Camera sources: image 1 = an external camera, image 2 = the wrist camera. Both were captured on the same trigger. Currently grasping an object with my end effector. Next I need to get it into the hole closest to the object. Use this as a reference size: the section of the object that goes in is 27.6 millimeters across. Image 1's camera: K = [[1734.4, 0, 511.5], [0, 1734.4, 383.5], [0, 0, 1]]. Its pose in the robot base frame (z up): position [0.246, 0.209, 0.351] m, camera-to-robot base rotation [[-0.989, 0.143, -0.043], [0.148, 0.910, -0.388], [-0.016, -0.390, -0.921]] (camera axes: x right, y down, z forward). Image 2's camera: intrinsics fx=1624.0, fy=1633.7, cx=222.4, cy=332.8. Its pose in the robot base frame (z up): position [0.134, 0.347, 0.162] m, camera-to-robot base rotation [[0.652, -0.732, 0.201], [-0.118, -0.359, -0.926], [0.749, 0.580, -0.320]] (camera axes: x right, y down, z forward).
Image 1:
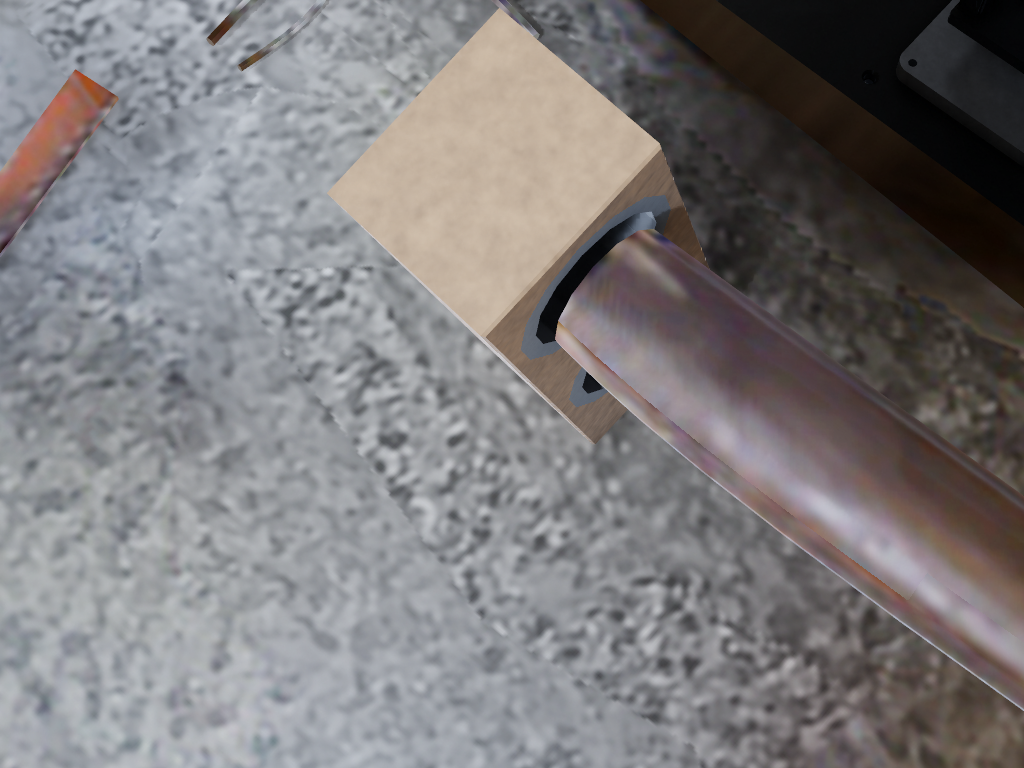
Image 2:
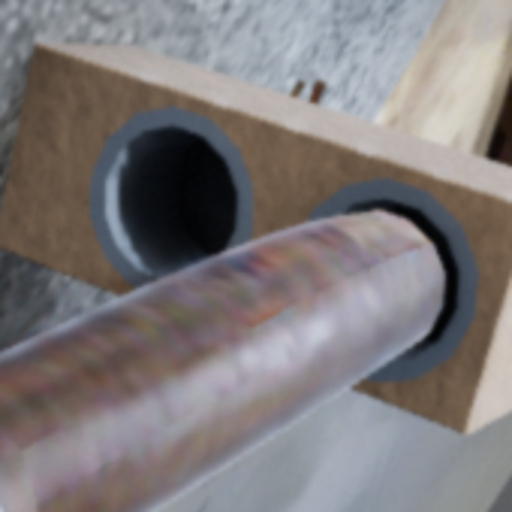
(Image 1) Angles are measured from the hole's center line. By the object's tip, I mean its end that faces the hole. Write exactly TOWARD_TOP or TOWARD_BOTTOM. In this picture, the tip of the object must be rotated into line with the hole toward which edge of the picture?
TOWARD_TOP

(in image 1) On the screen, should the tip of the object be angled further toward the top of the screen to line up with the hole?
Yes

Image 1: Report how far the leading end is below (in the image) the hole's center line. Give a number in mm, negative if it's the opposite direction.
0

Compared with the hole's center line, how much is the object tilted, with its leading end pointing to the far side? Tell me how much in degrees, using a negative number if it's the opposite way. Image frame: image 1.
2

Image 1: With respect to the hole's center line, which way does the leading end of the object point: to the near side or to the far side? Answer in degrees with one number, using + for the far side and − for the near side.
2
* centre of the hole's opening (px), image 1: (596, 278)
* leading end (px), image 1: (605, 287)
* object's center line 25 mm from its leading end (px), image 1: (717, 375)
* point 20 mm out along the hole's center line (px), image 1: (682, 354)
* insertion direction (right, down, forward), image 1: [-0.70, -0.65, 0.29]
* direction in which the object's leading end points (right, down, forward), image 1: [-0.73, -0.60, 0.33]
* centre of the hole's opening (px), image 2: (381, 281)
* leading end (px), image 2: (377, 282)
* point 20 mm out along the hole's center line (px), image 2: (334, 295)
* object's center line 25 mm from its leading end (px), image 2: (320, 309)
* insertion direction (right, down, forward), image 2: [0.48, -0.14, 0.87]
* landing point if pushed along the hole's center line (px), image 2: (382, 280)
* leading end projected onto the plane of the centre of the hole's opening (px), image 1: (596, 279)

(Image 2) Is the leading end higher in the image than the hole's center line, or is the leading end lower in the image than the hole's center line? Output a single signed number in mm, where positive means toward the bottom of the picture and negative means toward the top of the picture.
0
